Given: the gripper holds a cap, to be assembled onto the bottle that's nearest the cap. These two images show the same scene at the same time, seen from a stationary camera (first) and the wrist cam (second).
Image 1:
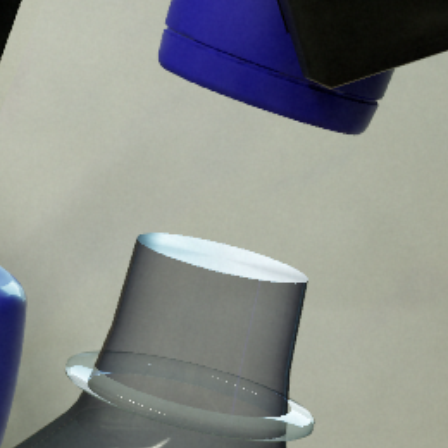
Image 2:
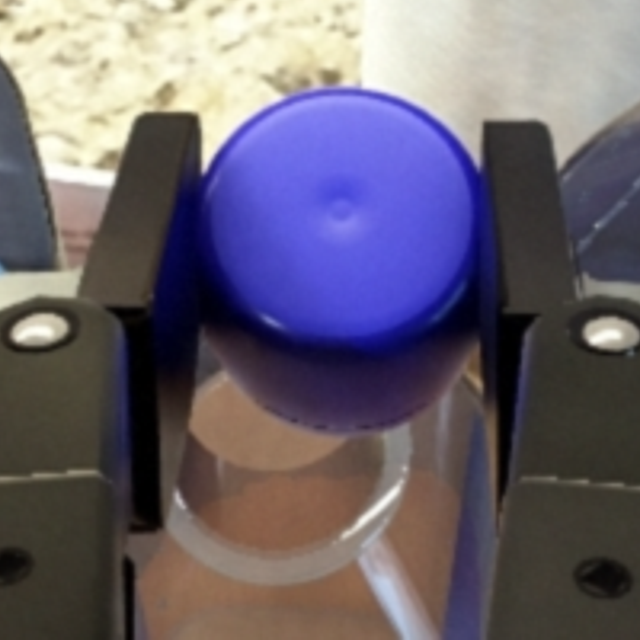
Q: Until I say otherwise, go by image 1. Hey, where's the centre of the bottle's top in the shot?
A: (222,257)

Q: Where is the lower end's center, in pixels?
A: (259,98)

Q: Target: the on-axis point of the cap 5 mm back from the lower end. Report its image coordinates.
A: (272,63)

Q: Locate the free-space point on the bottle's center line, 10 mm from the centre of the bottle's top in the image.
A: (240,182)

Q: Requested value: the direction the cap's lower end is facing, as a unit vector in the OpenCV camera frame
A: [-0.32, 0.94, 0.14]

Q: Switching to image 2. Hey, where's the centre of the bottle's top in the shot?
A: (274,373)

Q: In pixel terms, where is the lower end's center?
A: (344,302)

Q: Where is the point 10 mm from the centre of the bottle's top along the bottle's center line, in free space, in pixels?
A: (273,332)

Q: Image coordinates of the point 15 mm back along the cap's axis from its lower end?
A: (342,240)

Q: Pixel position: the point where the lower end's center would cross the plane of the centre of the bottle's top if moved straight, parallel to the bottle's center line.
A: (342,390)

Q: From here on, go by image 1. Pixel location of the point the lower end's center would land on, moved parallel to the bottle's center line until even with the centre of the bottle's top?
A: (223,247)

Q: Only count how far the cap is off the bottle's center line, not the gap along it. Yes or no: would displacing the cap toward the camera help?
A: Yes

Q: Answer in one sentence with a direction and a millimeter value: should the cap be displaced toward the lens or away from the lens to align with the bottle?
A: It should be displaced 8 mm toward the lens.
